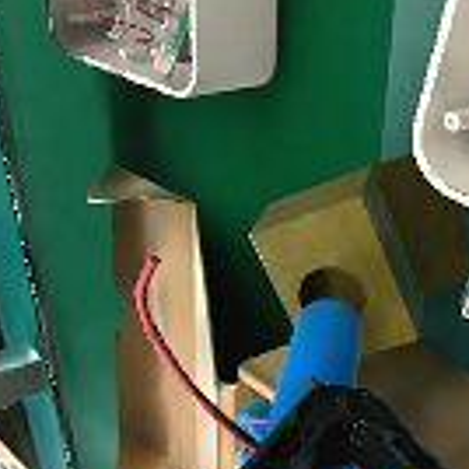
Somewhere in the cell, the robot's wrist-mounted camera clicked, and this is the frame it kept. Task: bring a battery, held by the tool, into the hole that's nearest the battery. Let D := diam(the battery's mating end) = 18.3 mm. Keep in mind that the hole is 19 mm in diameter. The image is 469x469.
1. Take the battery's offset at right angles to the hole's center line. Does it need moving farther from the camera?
No.

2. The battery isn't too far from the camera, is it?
Yes, it is.

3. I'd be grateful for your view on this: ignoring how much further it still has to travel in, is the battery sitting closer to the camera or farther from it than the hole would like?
farther

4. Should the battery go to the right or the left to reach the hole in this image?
The left

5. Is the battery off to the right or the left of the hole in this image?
The right
